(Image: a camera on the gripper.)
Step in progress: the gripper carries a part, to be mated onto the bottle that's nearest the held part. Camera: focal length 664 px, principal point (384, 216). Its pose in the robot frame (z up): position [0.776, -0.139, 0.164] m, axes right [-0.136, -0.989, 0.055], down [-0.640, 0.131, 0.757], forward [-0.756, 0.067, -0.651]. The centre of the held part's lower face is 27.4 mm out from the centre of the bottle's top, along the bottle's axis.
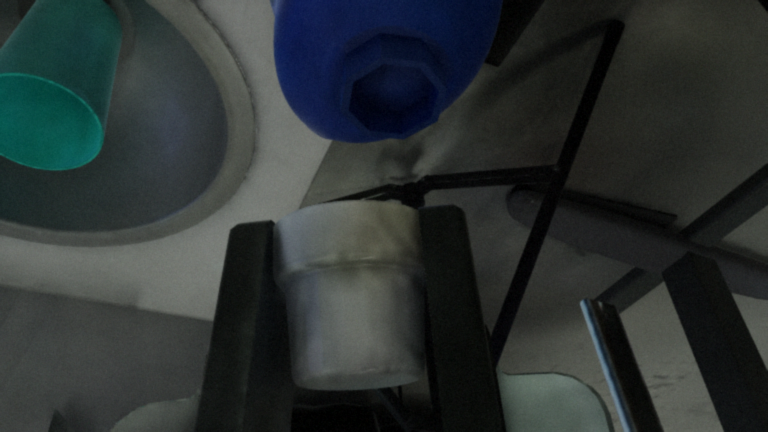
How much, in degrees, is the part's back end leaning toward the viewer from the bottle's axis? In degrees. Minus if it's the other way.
-20

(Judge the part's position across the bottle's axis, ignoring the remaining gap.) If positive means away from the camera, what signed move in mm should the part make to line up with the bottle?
-2 mm

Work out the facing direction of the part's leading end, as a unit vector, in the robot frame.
[0.34, -0.04, -0.94]

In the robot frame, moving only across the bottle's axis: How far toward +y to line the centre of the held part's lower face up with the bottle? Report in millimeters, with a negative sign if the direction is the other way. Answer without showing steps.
-8

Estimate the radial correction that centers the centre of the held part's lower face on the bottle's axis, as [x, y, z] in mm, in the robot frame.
[1.3, -8.5, 0.0]

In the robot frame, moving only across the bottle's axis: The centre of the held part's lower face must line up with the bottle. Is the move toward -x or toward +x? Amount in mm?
1 mm +x

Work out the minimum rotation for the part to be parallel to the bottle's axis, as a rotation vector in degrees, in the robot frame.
[2, 20, 0]
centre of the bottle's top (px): (393, 101)
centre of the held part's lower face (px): (352, 228)
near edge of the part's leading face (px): (346, 198)
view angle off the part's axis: 71°
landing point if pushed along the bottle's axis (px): (348, 113)
